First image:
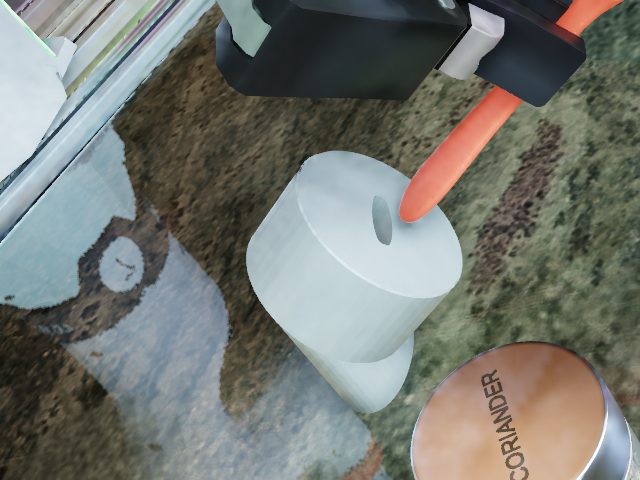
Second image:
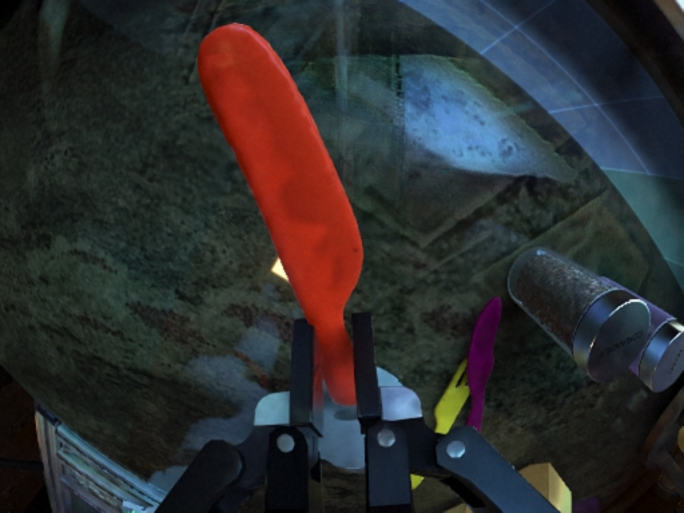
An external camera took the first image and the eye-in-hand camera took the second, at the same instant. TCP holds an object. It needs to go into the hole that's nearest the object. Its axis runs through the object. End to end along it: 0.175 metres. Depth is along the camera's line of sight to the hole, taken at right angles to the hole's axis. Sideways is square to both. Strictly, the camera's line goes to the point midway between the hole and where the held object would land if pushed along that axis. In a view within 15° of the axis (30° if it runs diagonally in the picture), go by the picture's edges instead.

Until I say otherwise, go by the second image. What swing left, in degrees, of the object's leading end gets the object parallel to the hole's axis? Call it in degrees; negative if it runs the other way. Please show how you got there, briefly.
Leading end at (352, 404)
50 mm back along its center line: (340, 366)
If it were straight, that would be at (339, 371)
The difference has a component of 2.9 px right
At about 2.39 px/mm, that's 2.9 / 2.39 = 1.2 mm
Its back end leans asin(1.2 / 50) = 1° that way, so its leading end points left
=> -1
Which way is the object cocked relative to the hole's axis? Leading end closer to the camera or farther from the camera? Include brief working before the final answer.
If it were straight, the object would be seen about 17° from end-on
It's seen about 20° from end-on
Its back end leans 20 - 17 = 3° farther from the camera, so its leading end points closer to the camera
=> closer
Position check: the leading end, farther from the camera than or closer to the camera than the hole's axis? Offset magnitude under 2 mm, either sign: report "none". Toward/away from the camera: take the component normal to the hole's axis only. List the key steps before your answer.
The second image: leading end at (352, 404), hole at (354, 413)
The first image: leading end at (400, 215), hole at (382, 220)
Let g be the gap along the axis, d the offset away from the second image's camera, and s the offset to the right in the second image
s ≈ 0.7 mm
In the second image it looks 5.5 mm out along the axis: 0.27 g + 0.96 d - 0.01 s = 5.5
In the first image it looks 4.9 mm out along the axis: 0.83 g + 0.37 d - 0.41 s = 4.9
Solving: g = 4.2 mm, d = 4.5 mm
=> farther
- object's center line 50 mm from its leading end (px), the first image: (495, 109)
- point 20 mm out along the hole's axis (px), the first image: (415, 178)
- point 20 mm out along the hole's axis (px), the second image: (350, 404)
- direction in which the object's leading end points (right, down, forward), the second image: [0.13, 0.70, 0.71]
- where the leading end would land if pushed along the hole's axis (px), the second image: (353, 406)
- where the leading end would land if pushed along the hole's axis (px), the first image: (393, 223)
